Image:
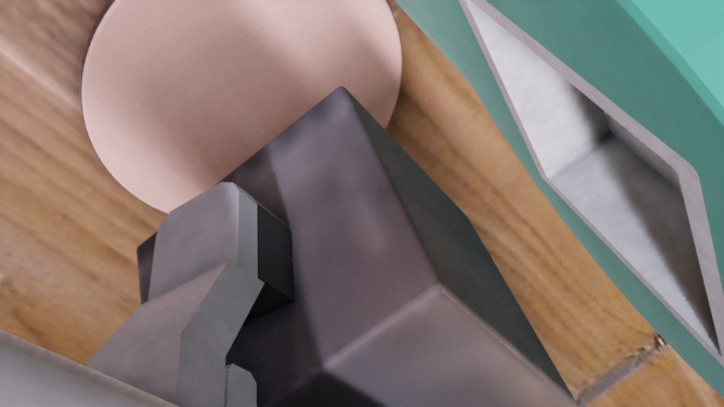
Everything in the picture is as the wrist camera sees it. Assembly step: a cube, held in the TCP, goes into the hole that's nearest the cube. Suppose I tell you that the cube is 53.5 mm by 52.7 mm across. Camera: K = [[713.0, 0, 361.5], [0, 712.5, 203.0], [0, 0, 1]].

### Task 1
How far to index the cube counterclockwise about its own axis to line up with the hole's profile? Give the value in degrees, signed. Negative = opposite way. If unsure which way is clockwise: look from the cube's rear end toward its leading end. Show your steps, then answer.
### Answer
Across its leading end, its midline runs from (412, 156) to (522, 356)
Matched to the hole, that would run from (411, 156) to (522, 357)
So it's rolled about 1° counterclockwise
Final answer: -1
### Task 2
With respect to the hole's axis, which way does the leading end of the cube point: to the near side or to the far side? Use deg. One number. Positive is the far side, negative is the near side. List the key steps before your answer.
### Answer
If it were straight, the cube would be seen about 89° from end-on
It's seen about 98° from end-on
Its rear end leans 98 - 89 = 9° to the far side, so its leading end points to the near side
Final answer: -9
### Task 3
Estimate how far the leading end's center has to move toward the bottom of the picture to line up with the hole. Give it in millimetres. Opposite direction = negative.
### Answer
3.5
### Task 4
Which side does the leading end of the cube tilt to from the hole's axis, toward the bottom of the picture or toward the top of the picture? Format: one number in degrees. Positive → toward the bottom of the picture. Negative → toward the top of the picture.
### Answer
0
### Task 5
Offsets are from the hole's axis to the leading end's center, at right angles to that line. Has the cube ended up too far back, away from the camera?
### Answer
Yes
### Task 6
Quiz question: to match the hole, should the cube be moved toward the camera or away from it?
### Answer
Toward it
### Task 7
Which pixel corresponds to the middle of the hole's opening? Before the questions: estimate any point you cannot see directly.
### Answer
(591, 174)
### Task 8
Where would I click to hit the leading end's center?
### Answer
(459, 242)
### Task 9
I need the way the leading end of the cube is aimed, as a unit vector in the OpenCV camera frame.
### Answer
[0.78, -0.58, -0.22]
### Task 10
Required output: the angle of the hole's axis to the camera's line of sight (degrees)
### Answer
78
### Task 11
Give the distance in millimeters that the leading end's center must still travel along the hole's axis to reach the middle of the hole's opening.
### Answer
26.2 mm
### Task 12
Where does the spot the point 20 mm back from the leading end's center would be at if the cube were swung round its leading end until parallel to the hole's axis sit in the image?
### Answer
(371, 302)
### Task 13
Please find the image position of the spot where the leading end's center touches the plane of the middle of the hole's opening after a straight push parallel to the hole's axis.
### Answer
(576, 161)
